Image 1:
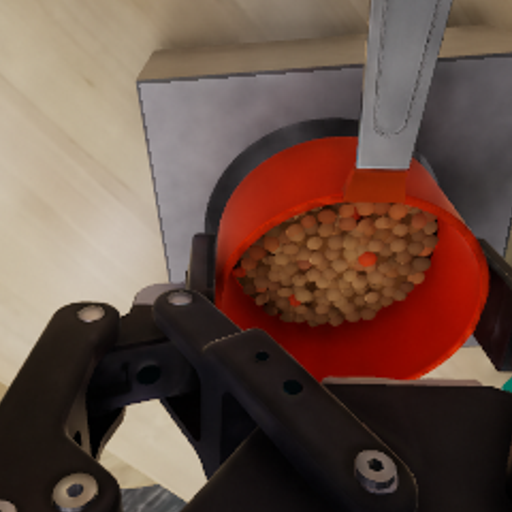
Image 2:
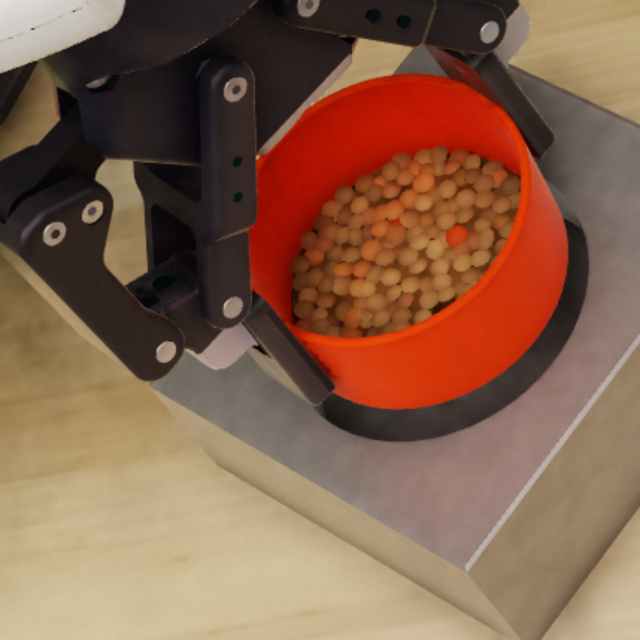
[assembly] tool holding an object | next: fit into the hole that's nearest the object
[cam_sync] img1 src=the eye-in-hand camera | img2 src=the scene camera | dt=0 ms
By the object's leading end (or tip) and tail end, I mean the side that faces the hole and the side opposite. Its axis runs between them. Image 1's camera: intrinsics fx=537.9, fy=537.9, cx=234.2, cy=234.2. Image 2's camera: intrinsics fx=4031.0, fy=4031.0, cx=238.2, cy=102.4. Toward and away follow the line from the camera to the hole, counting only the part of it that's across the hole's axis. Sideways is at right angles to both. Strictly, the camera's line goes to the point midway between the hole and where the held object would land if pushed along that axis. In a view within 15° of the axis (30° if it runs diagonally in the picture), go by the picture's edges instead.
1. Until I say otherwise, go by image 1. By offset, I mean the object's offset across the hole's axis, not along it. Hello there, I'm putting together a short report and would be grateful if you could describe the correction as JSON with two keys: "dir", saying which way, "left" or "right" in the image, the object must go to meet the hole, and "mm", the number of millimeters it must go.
{"dir": "left", "mm": 1.8}
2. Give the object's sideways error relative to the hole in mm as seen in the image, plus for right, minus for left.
+1.8 mm
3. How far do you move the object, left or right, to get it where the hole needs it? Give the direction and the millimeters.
1.8 mm left
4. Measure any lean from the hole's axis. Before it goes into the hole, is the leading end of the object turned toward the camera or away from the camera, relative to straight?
toward
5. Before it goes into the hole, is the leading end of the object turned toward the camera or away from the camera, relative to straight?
toward
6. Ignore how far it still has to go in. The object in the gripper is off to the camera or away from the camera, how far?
To the camera, 0.7 mm.
